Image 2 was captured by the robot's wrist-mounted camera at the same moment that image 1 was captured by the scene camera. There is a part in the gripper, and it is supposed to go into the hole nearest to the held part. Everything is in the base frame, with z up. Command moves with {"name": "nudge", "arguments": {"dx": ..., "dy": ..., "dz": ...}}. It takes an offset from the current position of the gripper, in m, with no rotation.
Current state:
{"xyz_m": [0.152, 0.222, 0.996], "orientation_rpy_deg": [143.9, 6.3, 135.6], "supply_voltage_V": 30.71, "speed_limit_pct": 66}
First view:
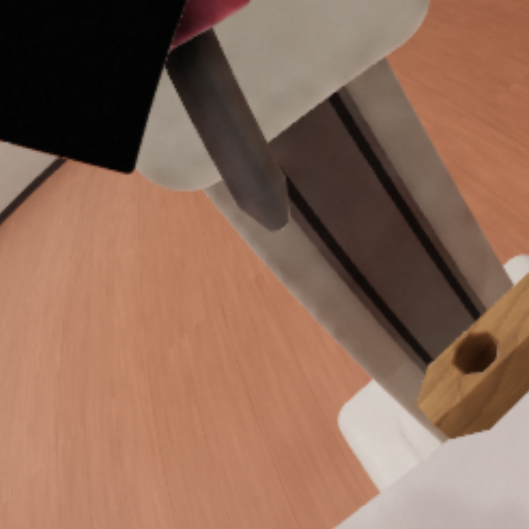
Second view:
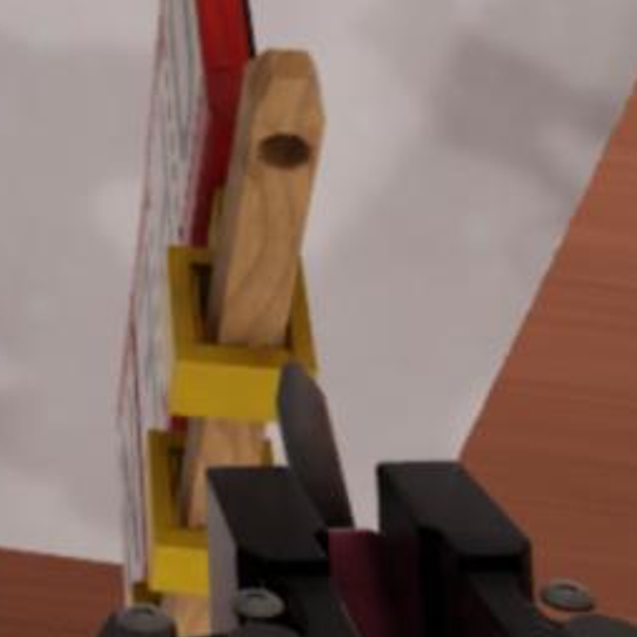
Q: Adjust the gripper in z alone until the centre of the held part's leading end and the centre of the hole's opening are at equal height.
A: {"name": "nudge", "arguments": {"dx": 0.000, "dy": 0.000, "dz": -0.035}}
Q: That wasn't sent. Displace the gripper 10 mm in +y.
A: {"name": "nudge", "arguments": {"dx": 0.000, "dy": 0.010, "dz": 0.000}}
